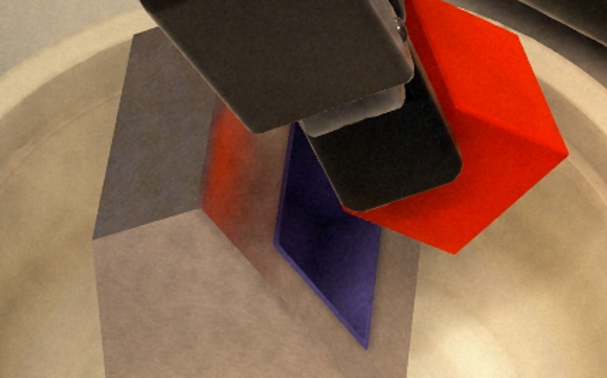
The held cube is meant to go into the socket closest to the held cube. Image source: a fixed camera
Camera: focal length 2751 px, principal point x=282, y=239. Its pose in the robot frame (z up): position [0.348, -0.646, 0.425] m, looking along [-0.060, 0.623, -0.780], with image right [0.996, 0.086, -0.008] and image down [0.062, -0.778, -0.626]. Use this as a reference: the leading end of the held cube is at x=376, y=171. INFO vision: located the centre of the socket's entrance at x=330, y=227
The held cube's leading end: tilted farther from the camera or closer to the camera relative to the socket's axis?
Farther
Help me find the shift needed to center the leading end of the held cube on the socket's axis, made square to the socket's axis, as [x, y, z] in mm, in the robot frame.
[3.4, -3.6, -5.9]
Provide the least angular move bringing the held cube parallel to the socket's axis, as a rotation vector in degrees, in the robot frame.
[8, 18, -12]
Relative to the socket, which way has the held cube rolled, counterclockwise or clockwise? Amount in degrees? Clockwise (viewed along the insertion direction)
Counterclockwise, 15°
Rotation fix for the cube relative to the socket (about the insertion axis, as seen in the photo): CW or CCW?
CW
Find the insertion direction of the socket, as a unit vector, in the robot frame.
[-0.86, 0.02, -0.51]
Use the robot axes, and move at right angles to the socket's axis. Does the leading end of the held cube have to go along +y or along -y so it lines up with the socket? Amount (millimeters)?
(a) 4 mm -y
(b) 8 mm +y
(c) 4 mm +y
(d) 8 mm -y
a
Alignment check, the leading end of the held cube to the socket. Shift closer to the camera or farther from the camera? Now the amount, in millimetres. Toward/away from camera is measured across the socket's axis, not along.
Farther, 2 mm
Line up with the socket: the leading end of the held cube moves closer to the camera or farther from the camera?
Farther
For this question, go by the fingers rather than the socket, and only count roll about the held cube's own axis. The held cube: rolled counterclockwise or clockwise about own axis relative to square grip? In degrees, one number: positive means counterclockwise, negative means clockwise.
13
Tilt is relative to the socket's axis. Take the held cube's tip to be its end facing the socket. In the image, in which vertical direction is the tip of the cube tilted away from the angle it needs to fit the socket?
Down
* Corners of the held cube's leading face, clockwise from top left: x=297, y=87, x=408, y=135, x=455, y=256, x=342, y=211
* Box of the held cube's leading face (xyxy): [297, 87, 455, 256]
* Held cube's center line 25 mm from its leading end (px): x=473, y=86
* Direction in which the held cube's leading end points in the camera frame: [-0.66, 0.59, 0.47]
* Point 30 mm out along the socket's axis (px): x=476, y=185
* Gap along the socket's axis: 13 mm
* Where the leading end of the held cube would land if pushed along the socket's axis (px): x=313, y=190
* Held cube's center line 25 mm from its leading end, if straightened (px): x=501, y=135
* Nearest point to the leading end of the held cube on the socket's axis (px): x=393, y=209
